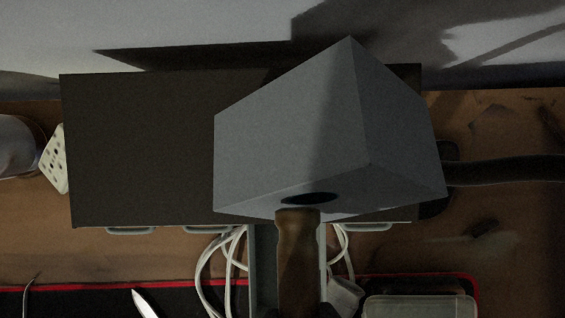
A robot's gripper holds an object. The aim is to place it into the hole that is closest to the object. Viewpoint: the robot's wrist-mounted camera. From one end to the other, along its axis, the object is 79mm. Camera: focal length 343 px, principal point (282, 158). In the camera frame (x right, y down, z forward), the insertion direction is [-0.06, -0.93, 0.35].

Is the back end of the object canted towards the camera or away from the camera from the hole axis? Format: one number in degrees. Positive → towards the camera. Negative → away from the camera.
-11
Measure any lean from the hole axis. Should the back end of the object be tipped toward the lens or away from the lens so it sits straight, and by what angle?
Toward the lens, 11°
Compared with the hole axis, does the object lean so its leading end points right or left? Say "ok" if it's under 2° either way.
ok
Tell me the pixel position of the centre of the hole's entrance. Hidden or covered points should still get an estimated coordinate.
(312, 198)
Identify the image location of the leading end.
(297, 207)
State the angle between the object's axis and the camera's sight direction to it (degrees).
88
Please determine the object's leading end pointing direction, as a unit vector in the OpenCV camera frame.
[-0.05, -0.98, 0.17]
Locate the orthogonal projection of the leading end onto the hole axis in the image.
(313, 207)
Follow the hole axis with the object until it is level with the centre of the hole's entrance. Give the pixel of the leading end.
(296, 198)
